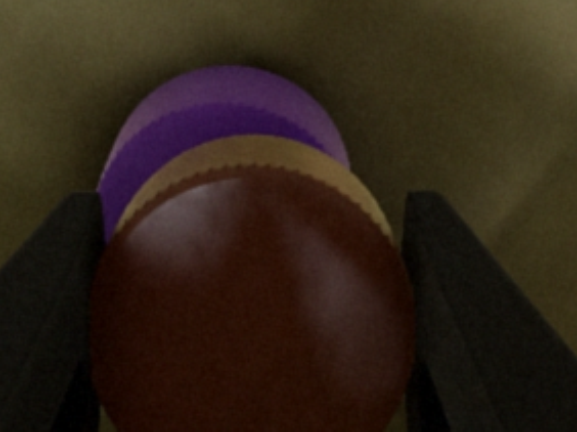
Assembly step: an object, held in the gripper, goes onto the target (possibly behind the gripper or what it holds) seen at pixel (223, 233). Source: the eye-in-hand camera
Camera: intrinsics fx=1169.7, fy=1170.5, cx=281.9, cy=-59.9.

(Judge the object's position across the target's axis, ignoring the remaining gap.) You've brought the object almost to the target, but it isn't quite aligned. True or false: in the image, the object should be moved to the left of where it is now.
True
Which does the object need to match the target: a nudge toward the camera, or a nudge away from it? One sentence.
It needs a nudge away from the camera.
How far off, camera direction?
3.6 mm too close to the camera.
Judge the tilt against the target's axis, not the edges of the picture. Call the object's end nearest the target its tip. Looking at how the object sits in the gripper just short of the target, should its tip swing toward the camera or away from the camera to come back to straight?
Its tip should swing 10° toward the camera.
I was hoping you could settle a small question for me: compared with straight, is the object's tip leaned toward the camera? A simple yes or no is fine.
No
